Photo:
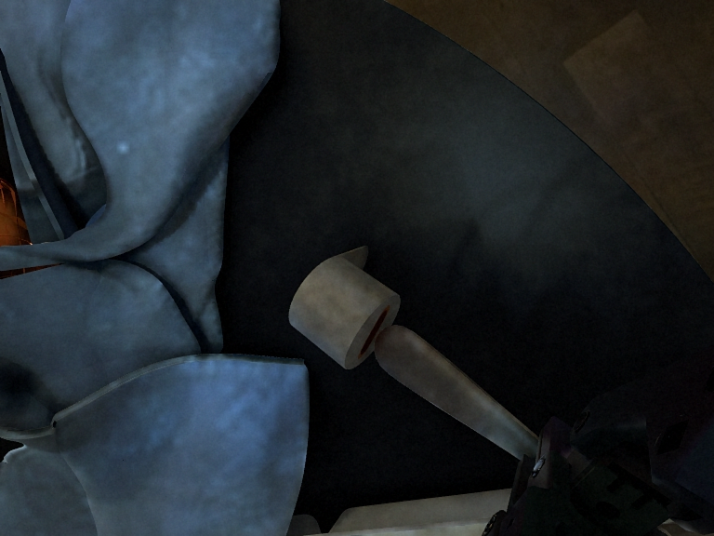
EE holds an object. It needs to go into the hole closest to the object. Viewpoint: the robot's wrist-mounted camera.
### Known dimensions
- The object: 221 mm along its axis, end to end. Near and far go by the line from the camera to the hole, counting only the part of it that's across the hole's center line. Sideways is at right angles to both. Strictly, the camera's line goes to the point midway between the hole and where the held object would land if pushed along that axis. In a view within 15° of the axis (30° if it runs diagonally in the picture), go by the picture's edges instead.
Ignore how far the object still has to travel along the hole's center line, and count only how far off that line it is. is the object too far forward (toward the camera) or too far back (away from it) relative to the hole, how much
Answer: too far back, 5.2 mm

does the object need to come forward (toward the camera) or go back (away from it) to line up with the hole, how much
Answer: forward, 5.2 mm
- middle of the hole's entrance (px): (373,332)
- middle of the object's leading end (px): (377,335)
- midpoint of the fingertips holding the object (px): (563,458)
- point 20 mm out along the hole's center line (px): (413,362)
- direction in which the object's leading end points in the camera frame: [-0.76, -0.52, 0.40]
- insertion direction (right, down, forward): [-0.76, -0.52, 0.39]

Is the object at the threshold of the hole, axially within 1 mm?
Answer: yes
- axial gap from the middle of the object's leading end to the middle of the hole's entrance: 0.5 mm
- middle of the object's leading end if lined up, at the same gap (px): (374,333)
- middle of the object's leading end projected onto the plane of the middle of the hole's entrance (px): (376,334)
